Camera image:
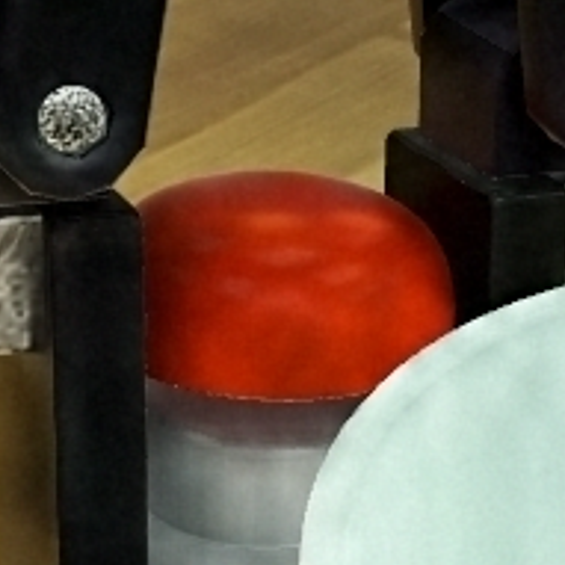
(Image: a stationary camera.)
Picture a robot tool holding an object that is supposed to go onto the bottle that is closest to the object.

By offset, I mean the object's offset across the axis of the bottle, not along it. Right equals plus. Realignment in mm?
-0.6 mm
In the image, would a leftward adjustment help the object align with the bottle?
Yes
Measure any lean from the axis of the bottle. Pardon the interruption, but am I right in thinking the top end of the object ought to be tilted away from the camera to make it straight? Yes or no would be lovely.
No
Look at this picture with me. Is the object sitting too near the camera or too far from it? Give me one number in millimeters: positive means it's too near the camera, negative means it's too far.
+2.3 mm
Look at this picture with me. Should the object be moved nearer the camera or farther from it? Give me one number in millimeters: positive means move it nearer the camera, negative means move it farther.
-2.3 mm
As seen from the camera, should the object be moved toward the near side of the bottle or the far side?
far
